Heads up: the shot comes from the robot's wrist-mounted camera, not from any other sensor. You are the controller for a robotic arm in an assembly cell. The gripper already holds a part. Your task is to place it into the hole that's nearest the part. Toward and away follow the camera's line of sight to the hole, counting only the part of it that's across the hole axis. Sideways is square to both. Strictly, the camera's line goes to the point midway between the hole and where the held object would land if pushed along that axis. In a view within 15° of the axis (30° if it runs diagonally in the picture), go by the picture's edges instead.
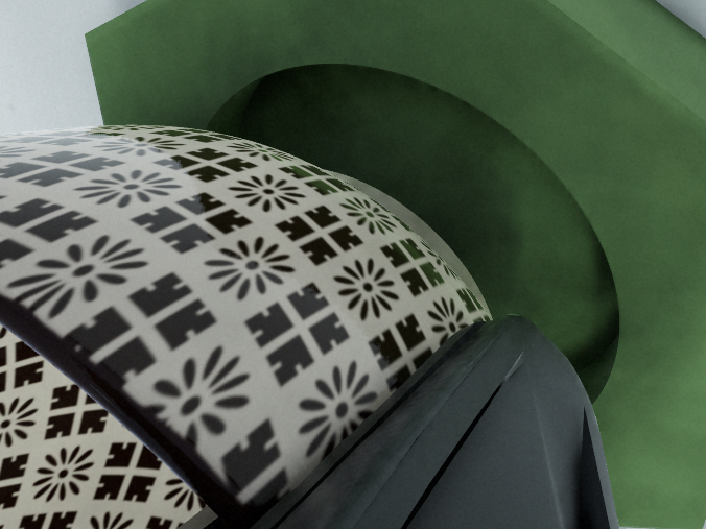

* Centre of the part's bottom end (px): (354, 304)
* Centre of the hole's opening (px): (382, 277)
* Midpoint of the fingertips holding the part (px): (411, 335)
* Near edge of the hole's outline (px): (496, 121)
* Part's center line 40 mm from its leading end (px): (188, 493)
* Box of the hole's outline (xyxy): [192, 63, 618, 451]
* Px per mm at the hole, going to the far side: 4.1
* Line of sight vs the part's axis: 53°
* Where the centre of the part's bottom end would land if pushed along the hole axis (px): (365, 289)
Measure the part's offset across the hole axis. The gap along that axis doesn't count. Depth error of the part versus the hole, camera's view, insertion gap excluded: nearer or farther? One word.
farther
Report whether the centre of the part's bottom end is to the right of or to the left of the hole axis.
Left
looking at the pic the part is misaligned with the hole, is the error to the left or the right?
to the left
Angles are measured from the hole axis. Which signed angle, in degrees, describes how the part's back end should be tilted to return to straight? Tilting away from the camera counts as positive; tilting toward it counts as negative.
-3°
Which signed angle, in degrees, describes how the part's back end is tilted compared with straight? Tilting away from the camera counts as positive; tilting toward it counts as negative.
+3°
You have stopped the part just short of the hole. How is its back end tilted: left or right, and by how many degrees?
Left, 4°
